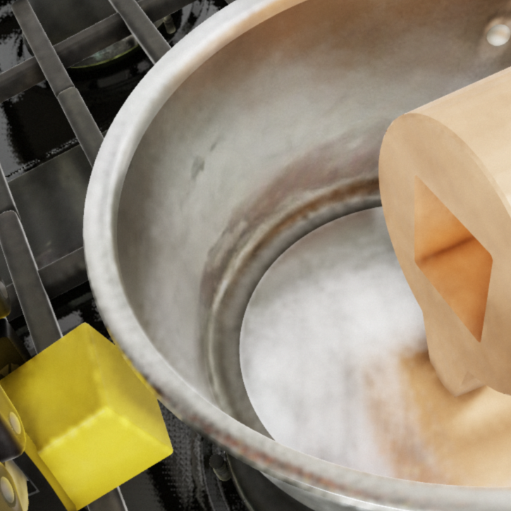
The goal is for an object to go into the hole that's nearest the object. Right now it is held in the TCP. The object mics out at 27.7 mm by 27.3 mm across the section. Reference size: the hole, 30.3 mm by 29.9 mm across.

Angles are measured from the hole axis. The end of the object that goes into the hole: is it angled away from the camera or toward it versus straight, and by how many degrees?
Toward the camera, 11°

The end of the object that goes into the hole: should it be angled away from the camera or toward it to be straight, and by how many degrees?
Away from the camera, 11°

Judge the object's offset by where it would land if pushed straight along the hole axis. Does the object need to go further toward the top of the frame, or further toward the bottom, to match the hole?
Further toward the bottom

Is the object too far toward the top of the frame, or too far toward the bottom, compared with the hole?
Too far toward the top

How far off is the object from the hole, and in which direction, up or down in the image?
2.0 mm up

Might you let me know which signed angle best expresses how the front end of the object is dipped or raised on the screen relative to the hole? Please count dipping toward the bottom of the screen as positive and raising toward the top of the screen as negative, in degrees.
-9°

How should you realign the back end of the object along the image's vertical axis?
Tilt it up

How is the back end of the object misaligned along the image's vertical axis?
Tilted down
